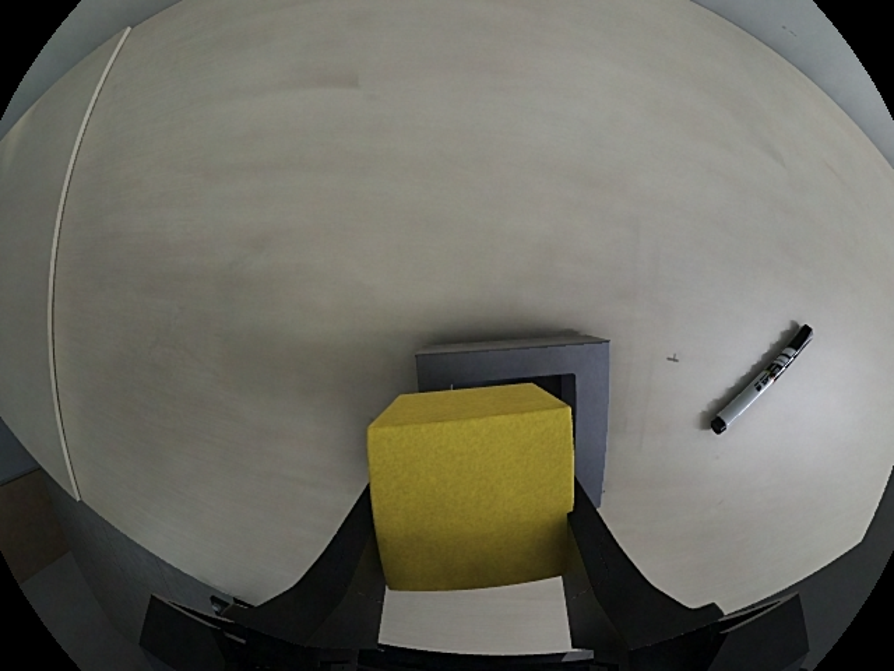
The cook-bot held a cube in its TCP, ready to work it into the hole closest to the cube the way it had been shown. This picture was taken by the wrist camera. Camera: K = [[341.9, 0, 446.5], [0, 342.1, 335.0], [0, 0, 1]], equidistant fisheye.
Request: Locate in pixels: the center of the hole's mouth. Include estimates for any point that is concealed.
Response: [515, 438]

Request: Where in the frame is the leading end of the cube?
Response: [470, 453]

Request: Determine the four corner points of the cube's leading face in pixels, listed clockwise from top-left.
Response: [396, 394], [534, 381], [539, 503], [411, 514]

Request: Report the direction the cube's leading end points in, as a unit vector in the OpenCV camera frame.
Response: [0.04, 0.01, 1.00]

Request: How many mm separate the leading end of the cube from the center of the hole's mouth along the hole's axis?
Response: 23.6 mm

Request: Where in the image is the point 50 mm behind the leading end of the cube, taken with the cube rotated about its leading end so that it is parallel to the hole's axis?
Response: [474, 515]

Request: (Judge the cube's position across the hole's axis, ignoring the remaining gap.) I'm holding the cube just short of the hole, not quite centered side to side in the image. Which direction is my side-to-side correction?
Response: Rightward.

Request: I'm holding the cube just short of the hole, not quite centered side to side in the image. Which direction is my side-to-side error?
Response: Leftward.

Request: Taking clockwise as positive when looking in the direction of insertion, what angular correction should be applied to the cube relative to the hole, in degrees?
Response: 2°

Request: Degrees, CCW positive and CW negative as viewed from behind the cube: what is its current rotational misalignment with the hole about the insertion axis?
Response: 2°

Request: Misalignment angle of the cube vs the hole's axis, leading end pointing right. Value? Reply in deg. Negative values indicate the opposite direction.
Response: -1

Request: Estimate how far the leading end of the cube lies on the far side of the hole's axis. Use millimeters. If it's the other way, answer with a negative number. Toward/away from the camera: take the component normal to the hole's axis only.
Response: -8.3

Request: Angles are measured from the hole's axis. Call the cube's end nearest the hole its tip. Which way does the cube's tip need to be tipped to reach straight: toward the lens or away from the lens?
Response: Toward the lens, by 5°.

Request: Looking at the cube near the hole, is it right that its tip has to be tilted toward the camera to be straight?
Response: Yes
